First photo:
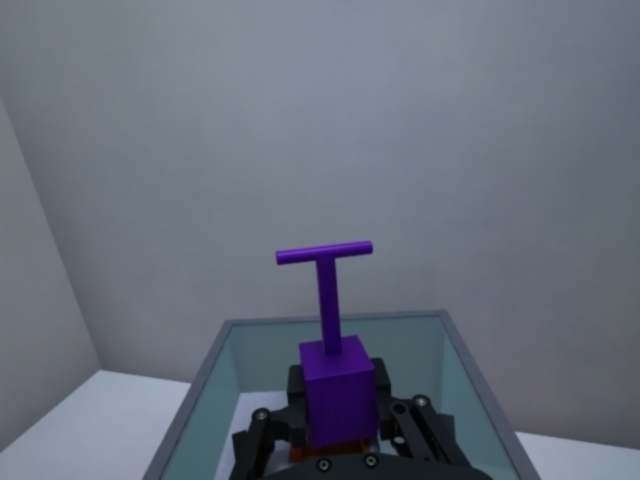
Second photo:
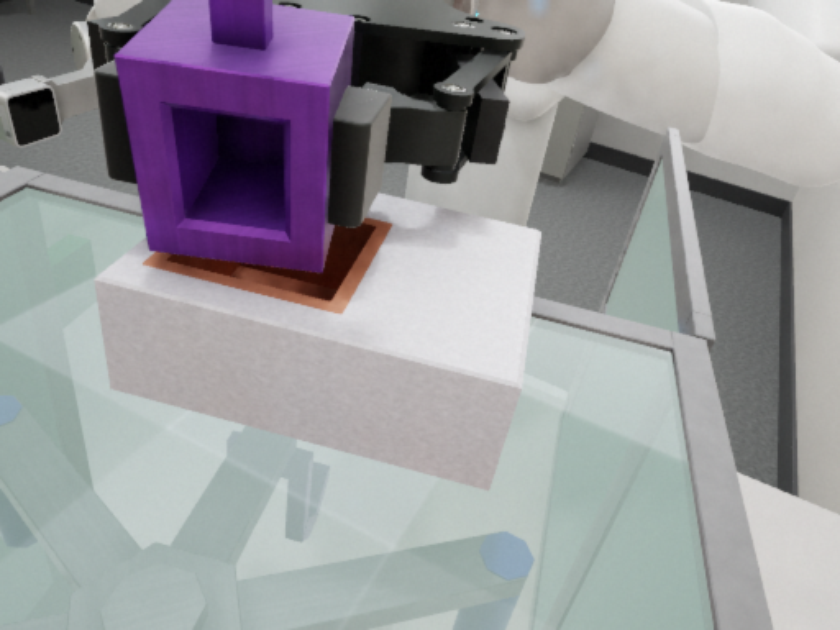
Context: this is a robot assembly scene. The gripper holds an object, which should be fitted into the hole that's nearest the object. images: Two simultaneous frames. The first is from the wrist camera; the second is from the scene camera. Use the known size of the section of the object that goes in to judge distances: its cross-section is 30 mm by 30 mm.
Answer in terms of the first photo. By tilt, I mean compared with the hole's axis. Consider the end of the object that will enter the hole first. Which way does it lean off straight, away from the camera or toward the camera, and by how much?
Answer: Toward the camera, 7°
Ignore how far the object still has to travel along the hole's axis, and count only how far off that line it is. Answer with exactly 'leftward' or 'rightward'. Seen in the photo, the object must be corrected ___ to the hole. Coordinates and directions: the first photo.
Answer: leftward
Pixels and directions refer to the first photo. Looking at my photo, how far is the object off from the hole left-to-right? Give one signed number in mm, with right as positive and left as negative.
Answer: +4.9 mm
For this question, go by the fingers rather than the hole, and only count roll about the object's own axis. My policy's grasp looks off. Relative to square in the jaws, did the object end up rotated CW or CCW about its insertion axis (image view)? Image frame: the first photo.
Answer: CCW
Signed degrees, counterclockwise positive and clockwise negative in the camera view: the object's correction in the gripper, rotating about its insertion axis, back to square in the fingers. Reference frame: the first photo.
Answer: -7°
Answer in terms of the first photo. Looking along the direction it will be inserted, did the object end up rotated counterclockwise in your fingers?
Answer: Yes
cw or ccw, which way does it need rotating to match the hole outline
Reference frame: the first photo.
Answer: cw
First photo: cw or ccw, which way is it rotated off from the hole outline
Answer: ccw
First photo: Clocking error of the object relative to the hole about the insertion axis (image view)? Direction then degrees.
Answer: CCW 10 deg
